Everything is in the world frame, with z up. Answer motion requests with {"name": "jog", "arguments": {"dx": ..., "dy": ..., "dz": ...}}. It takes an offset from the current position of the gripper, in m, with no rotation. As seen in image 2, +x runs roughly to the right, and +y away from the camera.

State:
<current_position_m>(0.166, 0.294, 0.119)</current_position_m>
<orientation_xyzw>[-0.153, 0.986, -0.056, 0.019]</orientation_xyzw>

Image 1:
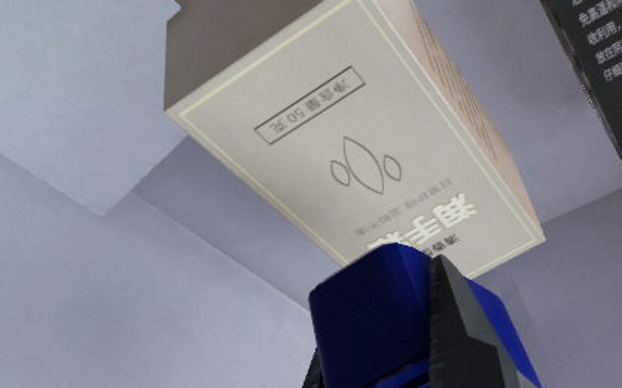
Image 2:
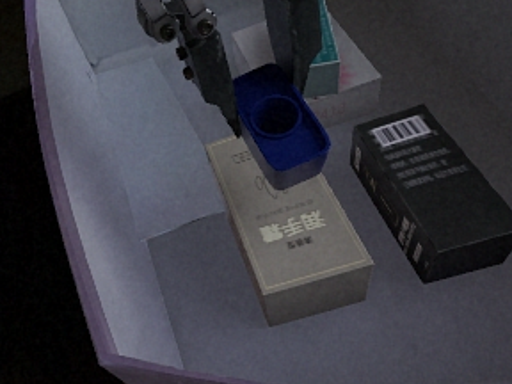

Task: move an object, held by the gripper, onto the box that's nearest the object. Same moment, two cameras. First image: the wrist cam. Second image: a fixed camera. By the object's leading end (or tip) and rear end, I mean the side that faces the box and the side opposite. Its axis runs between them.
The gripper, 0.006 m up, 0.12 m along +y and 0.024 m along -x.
{"name": "jog", "arguments": {"dx": -0.024, "dy": 0.120, "dz": 0.006}}
